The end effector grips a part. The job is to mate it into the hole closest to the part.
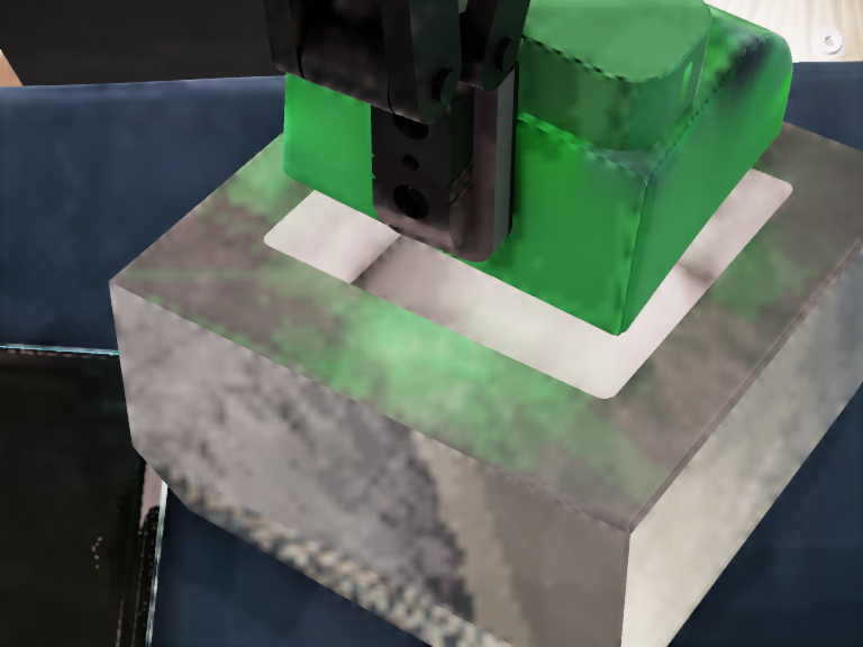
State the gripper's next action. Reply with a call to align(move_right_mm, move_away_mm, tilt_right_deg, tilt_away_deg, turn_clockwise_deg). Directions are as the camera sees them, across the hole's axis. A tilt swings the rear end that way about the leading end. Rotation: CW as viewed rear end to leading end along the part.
align(-0.5, -7.7, -5, 4, 3)
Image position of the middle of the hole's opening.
(530, 213)
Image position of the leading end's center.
(534, 153)
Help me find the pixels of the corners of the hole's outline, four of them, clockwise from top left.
(256, 240), (463, 54), (797, 186), (609, 402)
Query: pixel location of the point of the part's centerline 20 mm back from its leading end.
(547, 65)
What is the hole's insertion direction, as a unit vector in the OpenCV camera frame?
[0.01, 0.73, 0.68]
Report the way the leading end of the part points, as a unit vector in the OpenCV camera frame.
[-0.08, 0.68, 0.73]
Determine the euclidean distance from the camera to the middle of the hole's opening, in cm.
38.3 cm
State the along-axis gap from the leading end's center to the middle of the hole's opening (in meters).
0.007
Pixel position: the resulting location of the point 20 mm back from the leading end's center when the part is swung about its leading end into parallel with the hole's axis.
(537, 60)
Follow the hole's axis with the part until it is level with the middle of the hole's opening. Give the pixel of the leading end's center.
(533, 185)
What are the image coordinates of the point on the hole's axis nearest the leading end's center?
(530, 181)
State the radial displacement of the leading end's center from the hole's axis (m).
0.008
